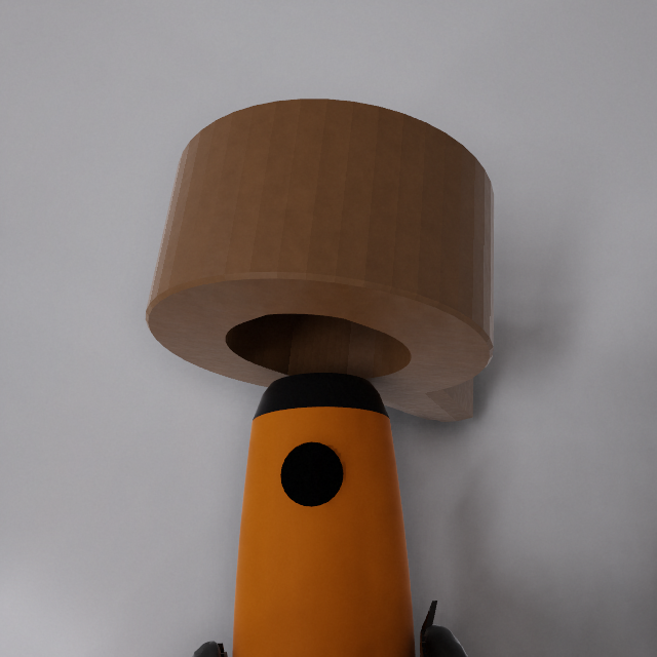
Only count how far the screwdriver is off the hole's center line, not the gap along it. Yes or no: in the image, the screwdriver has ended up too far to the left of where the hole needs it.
No
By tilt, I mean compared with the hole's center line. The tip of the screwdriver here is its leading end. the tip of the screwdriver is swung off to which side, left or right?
left
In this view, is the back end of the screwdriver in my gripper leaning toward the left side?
No
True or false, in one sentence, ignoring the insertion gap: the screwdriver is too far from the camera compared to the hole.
True, it is too far from the camera.
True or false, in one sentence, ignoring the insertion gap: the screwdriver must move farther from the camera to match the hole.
False, it must not move farther from the camera.
